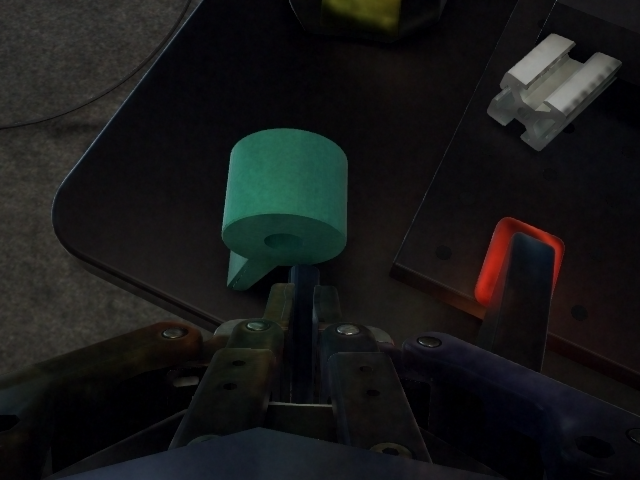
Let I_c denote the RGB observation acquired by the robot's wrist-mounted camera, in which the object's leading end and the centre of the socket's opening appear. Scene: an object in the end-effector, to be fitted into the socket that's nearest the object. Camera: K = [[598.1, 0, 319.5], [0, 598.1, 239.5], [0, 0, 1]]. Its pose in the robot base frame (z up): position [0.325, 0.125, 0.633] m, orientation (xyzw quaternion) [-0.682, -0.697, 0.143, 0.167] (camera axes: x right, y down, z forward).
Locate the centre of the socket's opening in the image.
(284,242)

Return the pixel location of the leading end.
(304,270)

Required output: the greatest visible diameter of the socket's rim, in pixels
40 px

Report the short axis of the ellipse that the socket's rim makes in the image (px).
17 px

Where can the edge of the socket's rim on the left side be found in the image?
(264,241)

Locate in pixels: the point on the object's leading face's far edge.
(303,278)

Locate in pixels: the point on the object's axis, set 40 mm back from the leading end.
(300,391)

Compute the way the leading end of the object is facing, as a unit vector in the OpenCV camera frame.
[0.02, -0.85, 0.52]

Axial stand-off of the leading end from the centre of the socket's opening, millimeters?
2.8 mm

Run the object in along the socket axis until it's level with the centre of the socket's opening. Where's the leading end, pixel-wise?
(304,263)

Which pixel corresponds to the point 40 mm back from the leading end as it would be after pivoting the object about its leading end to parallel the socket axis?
(298,395)

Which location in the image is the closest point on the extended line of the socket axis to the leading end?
(283,250)

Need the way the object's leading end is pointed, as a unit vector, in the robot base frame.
[-0.99, 0.01, -0.10]

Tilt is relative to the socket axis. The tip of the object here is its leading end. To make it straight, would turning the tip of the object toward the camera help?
Yes

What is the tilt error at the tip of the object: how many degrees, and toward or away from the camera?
6° away from the camera

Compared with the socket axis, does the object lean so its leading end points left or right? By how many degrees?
Left, 1°

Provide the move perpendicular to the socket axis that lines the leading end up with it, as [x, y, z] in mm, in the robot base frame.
[-0.1, -6.5, 15.5]

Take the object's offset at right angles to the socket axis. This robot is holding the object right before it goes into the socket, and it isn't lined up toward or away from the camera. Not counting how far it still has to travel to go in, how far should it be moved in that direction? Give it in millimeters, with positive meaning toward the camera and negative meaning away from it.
+15.3 mm

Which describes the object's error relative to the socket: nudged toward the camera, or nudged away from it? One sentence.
It's nudged away from the camera.

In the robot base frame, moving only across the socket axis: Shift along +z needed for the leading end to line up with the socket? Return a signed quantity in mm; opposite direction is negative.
+15.5

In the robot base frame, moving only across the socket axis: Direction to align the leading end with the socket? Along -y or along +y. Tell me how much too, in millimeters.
-y, 6.5 mm
